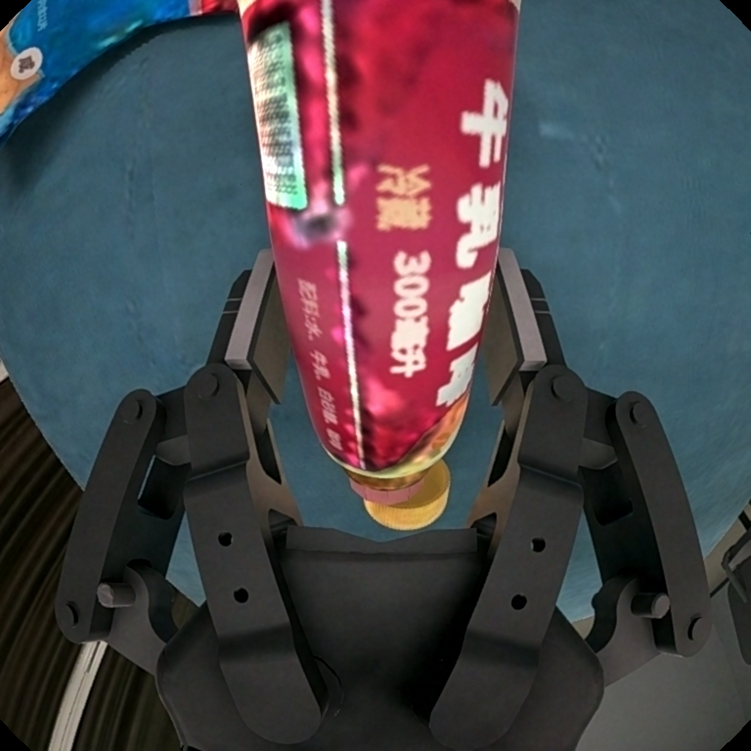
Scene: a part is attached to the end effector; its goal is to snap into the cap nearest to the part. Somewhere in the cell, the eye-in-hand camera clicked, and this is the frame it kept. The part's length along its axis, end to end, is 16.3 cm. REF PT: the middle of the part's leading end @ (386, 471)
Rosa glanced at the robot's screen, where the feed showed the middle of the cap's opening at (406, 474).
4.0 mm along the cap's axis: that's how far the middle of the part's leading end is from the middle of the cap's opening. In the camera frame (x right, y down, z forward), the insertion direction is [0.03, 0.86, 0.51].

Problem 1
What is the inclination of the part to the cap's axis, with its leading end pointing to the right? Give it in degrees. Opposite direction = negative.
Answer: -1
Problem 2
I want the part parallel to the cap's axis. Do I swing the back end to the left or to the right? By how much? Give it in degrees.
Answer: 1 degree left
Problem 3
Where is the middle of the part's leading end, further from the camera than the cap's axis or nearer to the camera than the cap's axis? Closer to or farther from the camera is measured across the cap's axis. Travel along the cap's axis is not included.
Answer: nearer
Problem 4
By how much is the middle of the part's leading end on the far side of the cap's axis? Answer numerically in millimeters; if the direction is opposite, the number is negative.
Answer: -2.1
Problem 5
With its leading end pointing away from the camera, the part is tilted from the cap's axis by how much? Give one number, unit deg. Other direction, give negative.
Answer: 11
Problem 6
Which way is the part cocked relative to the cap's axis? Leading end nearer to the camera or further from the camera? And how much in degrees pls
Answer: 11 degrees further
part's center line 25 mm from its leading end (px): (386, 434)
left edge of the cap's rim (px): (366, 473)
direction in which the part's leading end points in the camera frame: [0.03, 0.75, 0.66]
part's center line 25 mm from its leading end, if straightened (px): (386, 425)
